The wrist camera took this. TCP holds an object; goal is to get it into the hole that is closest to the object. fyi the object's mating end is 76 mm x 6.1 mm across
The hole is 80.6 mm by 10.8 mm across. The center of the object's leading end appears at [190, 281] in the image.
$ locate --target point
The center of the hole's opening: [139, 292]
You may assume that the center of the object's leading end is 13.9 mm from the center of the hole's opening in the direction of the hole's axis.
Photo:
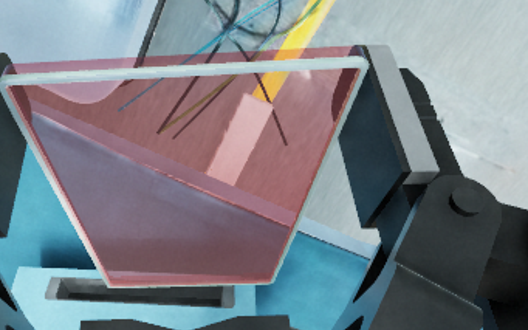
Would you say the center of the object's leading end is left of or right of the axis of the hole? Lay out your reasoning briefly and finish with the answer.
Leading end at [190, 281], hole at [139, 292]
Gap along the axis ≈ 13.9 mm
Pushed straight in, it lands at [190, 293]
Its miss has a component of 50.6 px right
Scale that way ≈ 2.07 px/mm
Offset = 50.6 / 2.07 = 24.4 mm
Answer: Right
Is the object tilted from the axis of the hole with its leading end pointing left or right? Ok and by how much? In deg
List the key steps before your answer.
Leading end at [190, 281]
50 mm back along its center line: [188, 227]
If it were straight, that would be at [190, 221]
The difference has a component of 3.6 px left
At about 2.77 px/mm, that's 3.6 / 2.77 = 1.3 mm
Its rear end leans asin(1.3 / 50) = 1° that way, so its leading end points right
Answer: Right, 1°
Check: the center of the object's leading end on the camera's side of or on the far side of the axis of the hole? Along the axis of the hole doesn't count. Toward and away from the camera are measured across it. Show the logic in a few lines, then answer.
Leading end at [190, 281], hole at [139, 292]
Gap along the axis ≈ 13.9 mm
Pushed straight in, it lands at [190, 293]
Its miss has a component of 8.5 px towards the camera
Scale that way ≈ 1.94 px/mm
Offset = 8.5 / 1.94 = 4.4 mm
Answer: Camera's side
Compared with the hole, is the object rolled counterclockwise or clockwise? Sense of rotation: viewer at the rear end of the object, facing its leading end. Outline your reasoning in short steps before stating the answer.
Across its leading end, its midline runs from [110, 283] to [271, 278]
Matched to the hole, that would run from [110, 278] to [272, 284]
So it's rolled about 4° counterclockwise
Answer: Counterclockwise
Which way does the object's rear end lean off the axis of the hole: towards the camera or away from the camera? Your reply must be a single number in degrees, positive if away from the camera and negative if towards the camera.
-3
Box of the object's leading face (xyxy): [109, 272, 272, 289]
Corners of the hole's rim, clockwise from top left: [60, 278], [223, 285], [223, 306], [55, 298]
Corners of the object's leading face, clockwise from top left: [110, 277], [270, 272], [272, 285], [109, 289]
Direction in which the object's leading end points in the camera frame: [0.02, 0.55, 0.84]
